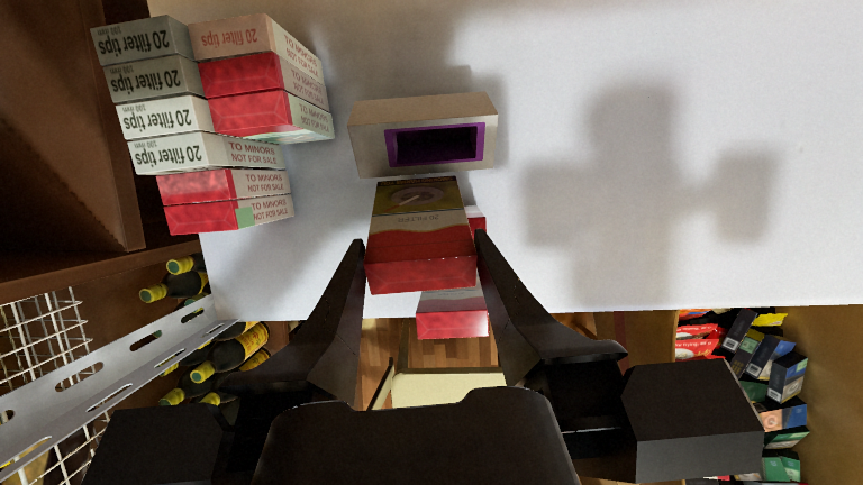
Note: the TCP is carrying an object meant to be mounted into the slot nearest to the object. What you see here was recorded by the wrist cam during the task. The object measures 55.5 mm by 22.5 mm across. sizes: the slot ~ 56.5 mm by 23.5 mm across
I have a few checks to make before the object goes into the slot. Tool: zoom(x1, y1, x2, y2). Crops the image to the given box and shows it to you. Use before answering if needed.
zoom(270, 40, 570, 340)
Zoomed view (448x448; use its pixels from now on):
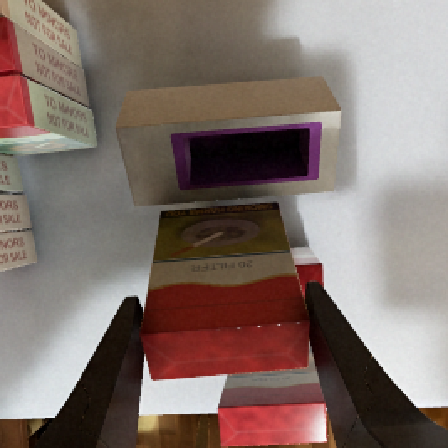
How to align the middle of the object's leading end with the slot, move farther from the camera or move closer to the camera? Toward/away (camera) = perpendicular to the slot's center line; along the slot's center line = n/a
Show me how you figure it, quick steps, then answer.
Leading end at (221, 226), slot at (247, 157)
Gap along the axis ≈ 10.5 mm
Pushed straight in, it lands at (220, 215)
Its miss has a component of 54.7 px farther from the camera
Scale that way ≈ 1.87 px/mm
Offset = 54.7 / 1.87 = 29.3 mm
Answer: Closer
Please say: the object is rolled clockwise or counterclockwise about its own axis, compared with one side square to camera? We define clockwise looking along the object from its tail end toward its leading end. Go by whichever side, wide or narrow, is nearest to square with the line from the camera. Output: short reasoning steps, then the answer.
Across its leading end, its midline runs from (164, 231) to (278, 222)
Square to the camera, that would run from (163, 229) to (278, 224)
So it's rolled about 2° counterclockwise
Answer: Counterclockwise
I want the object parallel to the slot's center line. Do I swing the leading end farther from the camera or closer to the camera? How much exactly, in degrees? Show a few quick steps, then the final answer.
If it were straight, the object would be seen about 34° from end-on
It's seen about 29° from end-on
Its tail end leans 34 - 29 = 5° closer to the camera, so its leading end points farther from the camera
Answer: Closer, 5 deg
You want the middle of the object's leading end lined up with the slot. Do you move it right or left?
Right
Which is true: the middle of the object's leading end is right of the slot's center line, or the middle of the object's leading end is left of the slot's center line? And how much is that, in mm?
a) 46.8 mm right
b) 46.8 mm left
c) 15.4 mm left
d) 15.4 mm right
c
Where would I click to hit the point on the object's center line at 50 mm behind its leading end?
(224, 287)
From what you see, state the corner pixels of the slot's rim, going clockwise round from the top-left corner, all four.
(182, 137), (310, 127), (307, 176), (189, 185)
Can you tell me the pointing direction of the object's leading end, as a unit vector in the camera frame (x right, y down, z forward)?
[-0.06, -0.61, 0.79]
